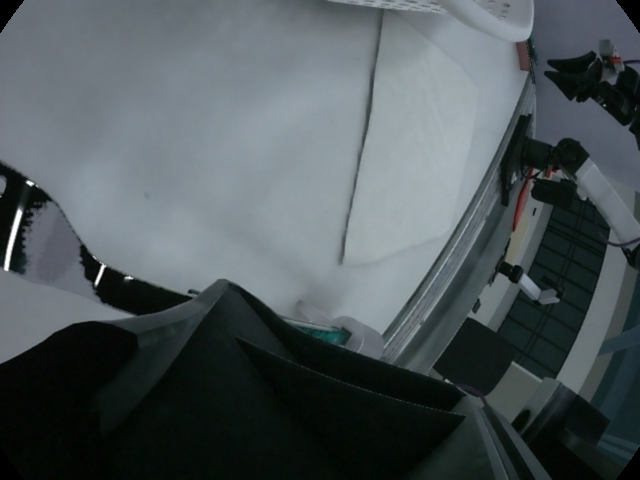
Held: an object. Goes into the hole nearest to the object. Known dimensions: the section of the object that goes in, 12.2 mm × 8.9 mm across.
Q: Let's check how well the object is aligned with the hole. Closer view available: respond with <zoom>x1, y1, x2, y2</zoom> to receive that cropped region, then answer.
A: <zoom>270, 280, 370, 380</zoom>
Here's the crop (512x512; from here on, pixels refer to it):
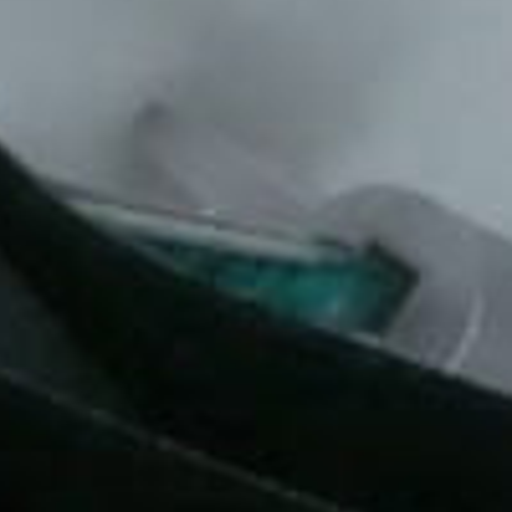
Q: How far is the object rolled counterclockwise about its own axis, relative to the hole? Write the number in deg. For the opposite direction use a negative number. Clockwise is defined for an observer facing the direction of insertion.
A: -2.5
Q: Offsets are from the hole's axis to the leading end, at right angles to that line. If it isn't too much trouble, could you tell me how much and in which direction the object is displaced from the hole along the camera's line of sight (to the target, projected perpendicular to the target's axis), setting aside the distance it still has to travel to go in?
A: 1.3 mm away from the camera
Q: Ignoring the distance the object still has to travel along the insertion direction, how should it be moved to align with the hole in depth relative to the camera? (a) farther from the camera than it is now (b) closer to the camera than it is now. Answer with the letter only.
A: b
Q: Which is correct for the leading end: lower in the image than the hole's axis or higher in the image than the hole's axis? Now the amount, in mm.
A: Lower, 0.8 mm
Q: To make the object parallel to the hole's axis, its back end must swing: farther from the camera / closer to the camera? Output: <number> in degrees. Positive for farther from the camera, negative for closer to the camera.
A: +7.1
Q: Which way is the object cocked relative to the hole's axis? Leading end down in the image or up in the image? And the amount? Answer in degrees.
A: Up, 5.4 degrees
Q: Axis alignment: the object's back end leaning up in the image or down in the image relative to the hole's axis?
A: Down
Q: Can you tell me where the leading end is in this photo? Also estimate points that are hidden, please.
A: x=349, y=296
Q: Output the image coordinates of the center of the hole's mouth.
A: x=368, y=296
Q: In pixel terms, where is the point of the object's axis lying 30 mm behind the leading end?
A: x=243, y=283
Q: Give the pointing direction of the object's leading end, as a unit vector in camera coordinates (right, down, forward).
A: [0.44, 0.37, 0.82]
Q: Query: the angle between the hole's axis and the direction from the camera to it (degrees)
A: 27.9 degrees
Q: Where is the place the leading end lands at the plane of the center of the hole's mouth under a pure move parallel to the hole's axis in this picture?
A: x=358, y=299
